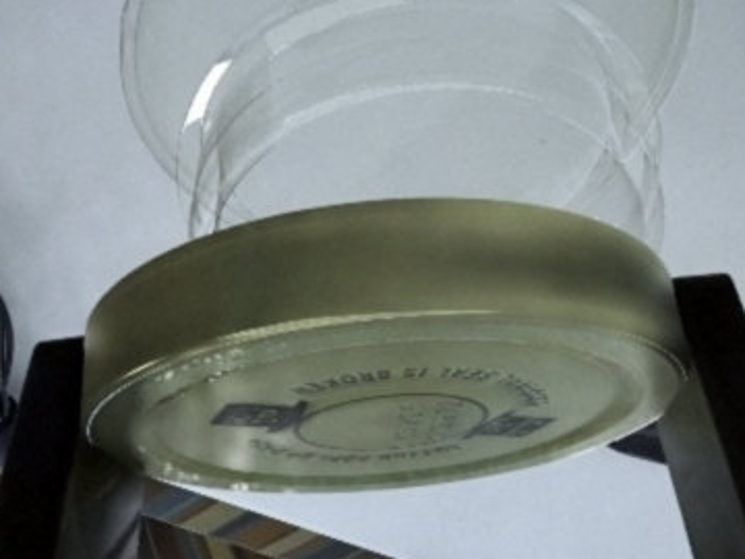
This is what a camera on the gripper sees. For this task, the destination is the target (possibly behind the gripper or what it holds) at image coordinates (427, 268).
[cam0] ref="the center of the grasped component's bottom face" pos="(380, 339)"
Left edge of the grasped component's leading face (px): (102, 367)
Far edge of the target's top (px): (434, 397)
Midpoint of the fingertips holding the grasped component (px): (381, 311)
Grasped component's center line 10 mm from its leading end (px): (388, 422)
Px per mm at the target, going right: 8.1
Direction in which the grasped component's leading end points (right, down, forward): [-0.08, -0.89, 0.45]
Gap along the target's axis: 10.3 mm
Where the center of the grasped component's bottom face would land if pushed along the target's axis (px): (376, 272)
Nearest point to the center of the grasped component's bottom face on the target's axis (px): (435, 335)
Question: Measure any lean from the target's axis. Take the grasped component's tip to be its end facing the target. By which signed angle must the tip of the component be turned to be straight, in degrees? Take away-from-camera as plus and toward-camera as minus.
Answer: +15°
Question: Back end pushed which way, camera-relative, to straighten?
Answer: Toward the camera.
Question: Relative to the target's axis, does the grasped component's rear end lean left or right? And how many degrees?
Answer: Right, 1 degree
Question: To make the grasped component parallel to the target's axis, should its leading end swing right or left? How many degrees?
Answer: Right, 1 degree
